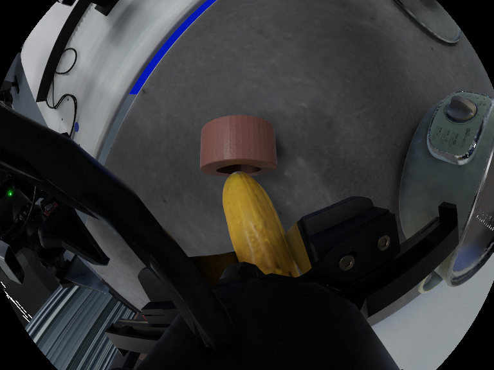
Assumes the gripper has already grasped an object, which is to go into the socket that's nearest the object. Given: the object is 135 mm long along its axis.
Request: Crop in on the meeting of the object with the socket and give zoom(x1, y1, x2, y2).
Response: zoom(140, 110, 330, 300)
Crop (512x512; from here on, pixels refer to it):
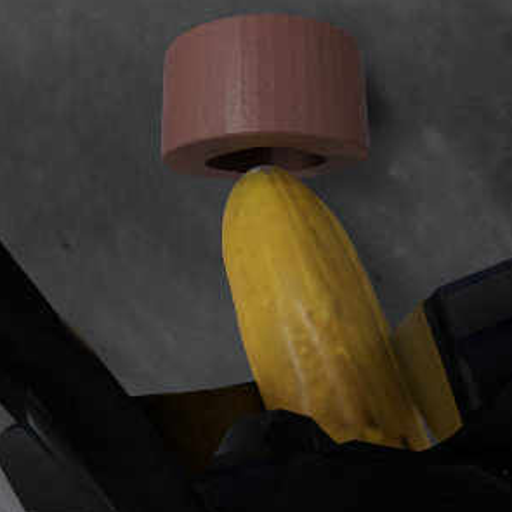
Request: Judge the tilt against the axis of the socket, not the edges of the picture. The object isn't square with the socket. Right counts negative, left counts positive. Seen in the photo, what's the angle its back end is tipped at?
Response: -18.6°
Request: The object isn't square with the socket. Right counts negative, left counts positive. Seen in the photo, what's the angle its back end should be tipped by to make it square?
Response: 18.6°
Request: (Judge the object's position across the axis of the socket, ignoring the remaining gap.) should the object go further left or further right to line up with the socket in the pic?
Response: further right
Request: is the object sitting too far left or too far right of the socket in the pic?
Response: too far left
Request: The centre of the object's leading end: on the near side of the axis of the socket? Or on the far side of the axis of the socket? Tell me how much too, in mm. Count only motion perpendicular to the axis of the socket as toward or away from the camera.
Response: Unclear from this view: probably between 7.0 mm to the near side and 4.0 mm to the far side. I'd look again from closer, or from another side.
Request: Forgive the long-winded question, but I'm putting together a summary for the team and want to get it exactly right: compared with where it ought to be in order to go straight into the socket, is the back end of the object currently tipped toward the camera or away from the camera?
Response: Toward
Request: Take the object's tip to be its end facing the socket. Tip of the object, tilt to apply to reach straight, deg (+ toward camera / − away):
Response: 8.6°
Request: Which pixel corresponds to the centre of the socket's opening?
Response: (265, 161)
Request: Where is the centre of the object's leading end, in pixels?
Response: (253, 169)
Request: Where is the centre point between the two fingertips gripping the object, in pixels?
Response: (338, 370)
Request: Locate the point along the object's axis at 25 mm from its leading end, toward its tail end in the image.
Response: (285, 251)
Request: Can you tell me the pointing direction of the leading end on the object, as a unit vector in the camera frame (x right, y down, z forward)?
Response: [-0.36, -0.90, 0.25]
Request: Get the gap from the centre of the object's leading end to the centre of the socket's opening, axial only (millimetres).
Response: 3.1
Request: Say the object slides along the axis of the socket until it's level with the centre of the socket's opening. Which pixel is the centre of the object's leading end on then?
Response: (253, 158)
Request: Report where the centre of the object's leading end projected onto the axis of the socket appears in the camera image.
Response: (266, 172)
